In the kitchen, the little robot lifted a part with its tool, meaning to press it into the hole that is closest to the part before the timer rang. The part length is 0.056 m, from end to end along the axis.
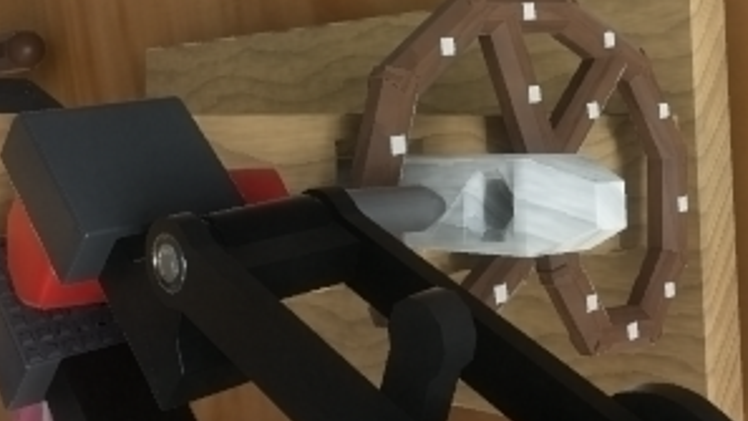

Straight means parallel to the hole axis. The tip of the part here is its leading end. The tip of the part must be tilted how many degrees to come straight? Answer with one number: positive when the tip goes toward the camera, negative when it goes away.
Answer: -4°
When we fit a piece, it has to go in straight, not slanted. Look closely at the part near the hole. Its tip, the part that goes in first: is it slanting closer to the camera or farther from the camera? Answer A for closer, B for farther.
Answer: A
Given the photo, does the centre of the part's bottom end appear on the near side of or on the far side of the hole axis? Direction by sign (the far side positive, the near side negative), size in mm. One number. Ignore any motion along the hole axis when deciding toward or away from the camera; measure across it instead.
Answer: +5.9
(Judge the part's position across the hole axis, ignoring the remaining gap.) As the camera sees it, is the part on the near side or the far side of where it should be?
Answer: the far side
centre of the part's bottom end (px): [441, 205]
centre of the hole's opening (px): [487, 204]
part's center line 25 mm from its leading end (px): [282, 220]
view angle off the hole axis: 44 degrees
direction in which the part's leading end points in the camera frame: [0.76, 0.04, 0.65]
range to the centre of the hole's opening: 15.7 cm
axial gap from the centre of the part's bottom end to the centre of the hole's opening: 3.0 mm
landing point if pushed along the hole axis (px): [457, 204]
